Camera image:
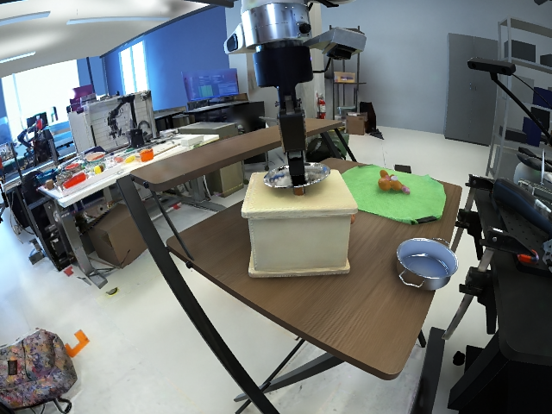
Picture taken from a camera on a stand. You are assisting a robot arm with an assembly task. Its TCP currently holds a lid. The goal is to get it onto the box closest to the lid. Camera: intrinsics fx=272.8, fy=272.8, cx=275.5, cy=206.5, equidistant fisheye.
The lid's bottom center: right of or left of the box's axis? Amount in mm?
left, 0.2 mm
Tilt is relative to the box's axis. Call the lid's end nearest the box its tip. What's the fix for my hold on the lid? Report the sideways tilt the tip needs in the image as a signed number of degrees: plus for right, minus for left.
-7.0°
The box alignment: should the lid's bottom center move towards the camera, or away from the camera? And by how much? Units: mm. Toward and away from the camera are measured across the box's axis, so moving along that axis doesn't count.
Hard to tell from this view: probably between 14.0 mm towards and 2.0 mm away. I'd look again from closer, or from another side.
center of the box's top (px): [297, 186]
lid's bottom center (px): [296, 175]
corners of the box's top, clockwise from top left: [251, 172], [337, 169], [359, 207], [240, 212]
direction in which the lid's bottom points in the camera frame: [0.17, 0.88, 0.44]
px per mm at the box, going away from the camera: 0.3
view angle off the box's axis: 67.3°
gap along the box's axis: 17.4 mm
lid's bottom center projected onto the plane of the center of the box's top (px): [297, 186]
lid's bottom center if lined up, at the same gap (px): [297, 175]
